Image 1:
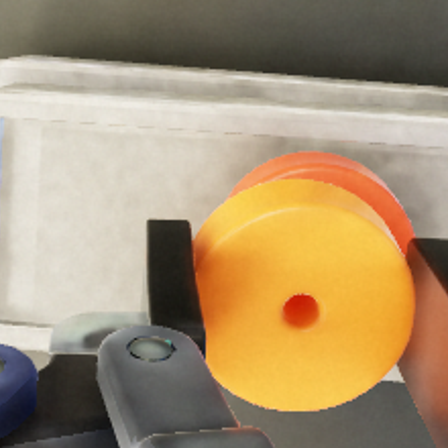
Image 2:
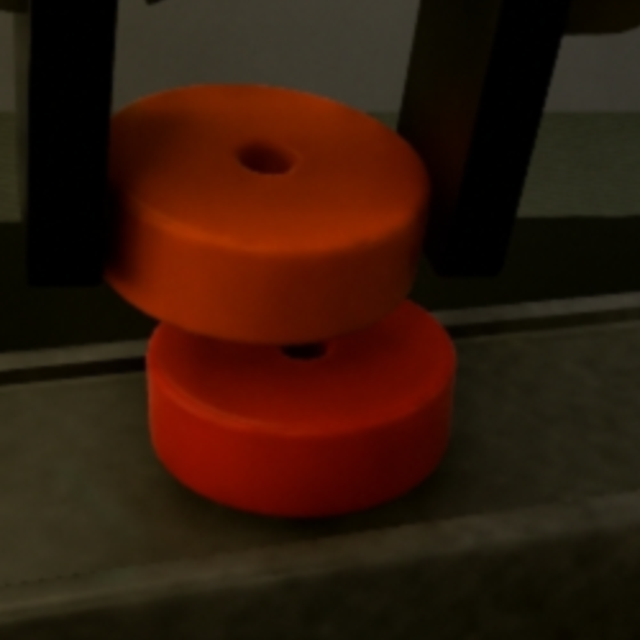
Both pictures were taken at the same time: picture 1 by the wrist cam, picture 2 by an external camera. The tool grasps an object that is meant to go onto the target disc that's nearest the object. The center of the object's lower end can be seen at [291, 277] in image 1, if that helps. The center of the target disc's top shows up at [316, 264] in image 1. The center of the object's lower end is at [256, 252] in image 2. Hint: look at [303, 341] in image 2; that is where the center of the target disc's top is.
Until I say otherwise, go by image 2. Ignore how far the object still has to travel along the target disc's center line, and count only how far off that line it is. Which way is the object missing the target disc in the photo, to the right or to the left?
It's missing it to the left.
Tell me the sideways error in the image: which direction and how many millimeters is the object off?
Left, 5.1 mm
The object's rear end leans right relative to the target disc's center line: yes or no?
yes
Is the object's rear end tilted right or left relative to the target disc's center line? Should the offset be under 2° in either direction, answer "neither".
right
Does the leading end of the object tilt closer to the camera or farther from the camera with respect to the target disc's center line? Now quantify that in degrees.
6° farther
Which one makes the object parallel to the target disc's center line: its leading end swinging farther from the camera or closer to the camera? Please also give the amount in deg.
6° closer
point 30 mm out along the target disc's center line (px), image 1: [335, 332]
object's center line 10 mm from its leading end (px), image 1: [300, 308]
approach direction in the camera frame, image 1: [0.09, -0.13, 0.99]
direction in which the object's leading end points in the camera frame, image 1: [0.01, -0.26, 0.97]
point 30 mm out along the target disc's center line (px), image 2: [306, 81]
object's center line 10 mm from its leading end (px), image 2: [265, 169]
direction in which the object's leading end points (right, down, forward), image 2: [-0.19, 0.80, 0.57]
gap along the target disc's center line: 11.0 mm
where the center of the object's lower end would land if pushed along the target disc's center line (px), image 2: [257, 341]
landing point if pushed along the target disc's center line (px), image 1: [286, 256]
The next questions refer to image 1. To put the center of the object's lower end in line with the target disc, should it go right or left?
right
